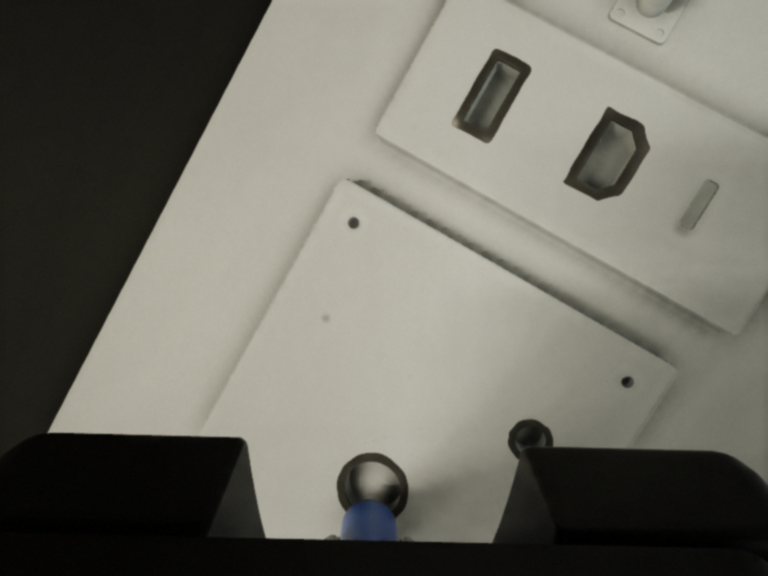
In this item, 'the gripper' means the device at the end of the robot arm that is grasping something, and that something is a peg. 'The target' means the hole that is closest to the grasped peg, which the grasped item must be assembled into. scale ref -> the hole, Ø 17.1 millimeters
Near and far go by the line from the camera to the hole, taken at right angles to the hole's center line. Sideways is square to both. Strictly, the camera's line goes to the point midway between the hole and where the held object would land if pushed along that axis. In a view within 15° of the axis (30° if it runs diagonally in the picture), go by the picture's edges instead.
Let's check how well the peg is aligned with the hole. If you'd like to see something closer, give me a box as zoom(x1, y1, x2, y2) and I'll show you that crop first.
zoom(300, 396, 480, 576)
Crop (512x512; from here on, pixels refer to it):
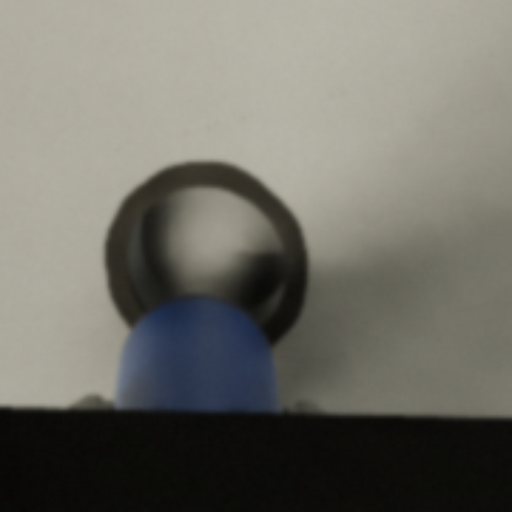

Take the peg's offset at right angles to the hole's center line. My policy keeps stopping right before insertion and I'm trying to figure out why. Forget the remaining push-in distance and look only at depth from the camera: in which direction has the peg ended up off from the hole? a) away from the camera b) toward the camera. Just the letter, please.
a

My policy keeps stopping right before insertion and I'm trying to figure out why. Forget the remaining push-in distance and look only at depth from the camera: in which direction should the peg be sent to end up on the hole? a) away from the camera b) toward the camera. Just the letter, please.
b

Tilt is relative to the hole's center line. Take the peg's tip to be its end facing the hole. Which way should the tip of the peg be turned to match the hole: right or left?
Right

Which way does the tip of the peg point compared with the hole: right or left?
Left

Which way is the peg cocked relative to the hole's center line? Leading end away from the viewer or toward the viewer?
away

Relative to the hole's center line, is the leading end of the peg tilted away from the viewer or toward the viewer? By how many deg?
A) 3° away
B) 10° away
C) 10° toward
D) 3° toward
B

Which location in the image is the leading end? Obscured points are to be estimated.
(196, 371)

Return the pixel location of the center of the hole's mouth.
(205, 266)

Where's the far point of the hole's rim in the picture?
(178, 339)

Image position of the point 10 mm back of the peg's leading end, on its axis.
(196, 405)

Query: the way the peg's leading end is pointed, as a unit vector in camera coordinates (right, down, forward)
[-0.02, 0.07, 1.00]

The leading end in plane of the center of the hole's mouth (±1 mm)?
no

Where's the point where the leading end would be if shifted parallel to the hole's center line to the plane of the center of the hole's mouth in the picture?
(204, 349)
